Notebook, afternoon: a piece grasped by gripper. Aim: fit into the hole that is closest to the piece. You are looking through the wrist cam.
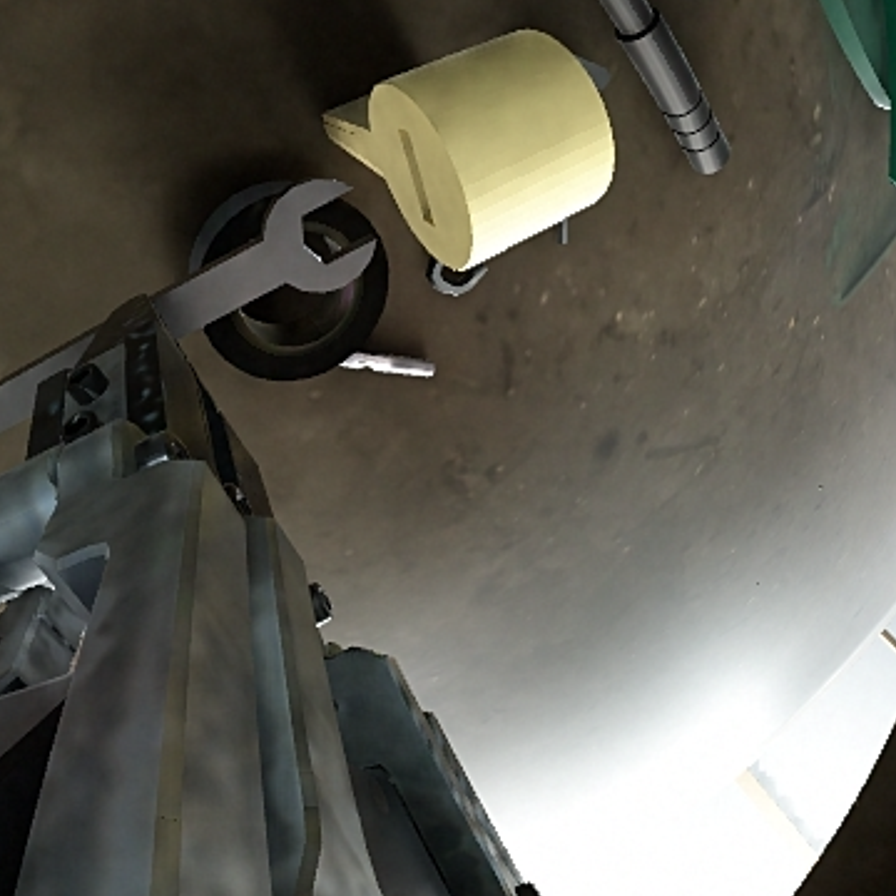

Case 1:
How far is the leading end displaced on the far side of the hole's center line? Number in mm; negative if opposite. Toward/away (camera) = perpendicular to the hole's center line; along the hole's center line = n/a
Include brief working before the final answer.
Leading end at (362, 211), hole at (416, 178)
Gap along the axis ≈ 16.1 mm
Pushed straight in, it lands at (432, 179)
Its miss has a component of 14.0 px towards the camera
Scale that way ≈ 1.66 px/mm
Offset = 14.0 / 1.66 = 8.4 mm
So: -8.4

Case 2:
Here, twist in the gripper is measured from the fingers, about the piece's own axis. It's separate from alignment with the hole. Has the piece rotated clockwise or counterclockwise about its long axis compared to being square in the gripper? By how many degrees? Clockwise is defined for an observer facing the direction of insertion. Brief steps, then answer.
Across its leading end, its midline runs from (346, 178) to (377, 243)
Square in the fingers, that would run from (348, 179) to (375, 241)
So it's rolled about 10° counterclockwise
So: counterclockwise, 10°

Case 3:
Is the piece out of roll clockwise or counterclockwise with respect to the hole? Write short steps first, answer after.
Across its leading end, its midline runs from (346, 178) to (377, 243)
Matched to the hole, that would run from (348, 179) to (375, 241)
So it's rolled about 10° counterclockwise
So: counterclockwise

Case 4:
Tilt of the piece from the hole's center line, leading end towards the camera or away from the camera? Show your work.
If it were straight, the piece would be seen about 76° from end-on
It's seen about 81° from end-on
Its rear end leans 81 - 76 = 5° away from the camera, so its leading end points towards the camera
So: towards

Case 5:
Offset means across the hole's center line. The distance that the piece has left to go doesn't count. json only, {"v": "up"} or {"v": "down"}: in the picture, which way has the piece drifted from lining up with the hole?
{"v": "down"}

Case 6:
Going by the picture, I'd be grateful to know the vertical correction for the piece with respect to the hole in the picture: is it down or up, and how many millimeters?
Up, 1.6 mm
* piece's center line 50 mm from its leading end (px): (135, 332)
